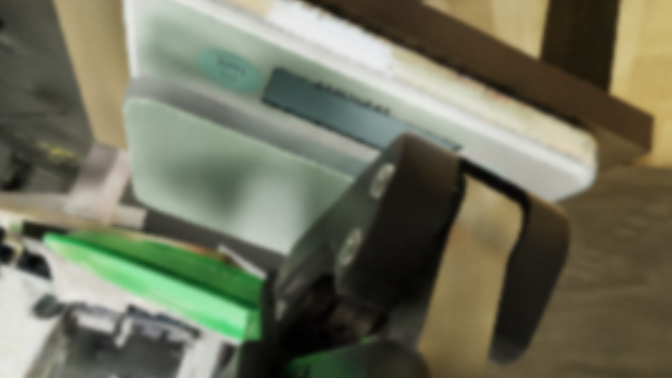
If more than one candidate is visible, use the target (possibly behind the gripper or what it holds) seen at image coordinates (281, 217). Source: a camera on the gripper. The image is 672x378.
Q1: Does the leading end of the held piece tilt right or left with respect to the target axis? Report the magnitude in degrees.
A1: 6° right

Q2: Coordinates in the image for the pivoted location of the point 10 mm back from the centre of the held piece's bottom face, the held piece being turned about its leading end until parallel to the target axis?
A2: [246, 319]

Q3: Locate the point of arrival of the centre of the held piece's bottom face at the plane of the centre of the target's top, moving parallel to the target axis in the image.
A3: [280, 213]

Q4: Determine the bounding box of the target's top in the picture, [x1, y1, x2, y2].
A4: [117, 88, 506, 282]

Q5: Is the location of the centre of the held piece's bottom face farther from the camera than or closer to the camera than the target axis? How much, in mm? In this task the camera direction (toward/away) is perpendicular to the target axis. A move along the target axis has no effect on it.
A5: Unclear from this view: probably between 18 mm closer and 0 mm. A closer look or another angle would help.

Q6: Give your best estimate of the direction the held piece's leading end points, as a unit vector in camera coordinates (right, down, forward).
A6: [0.37, -0.88, 0.31]
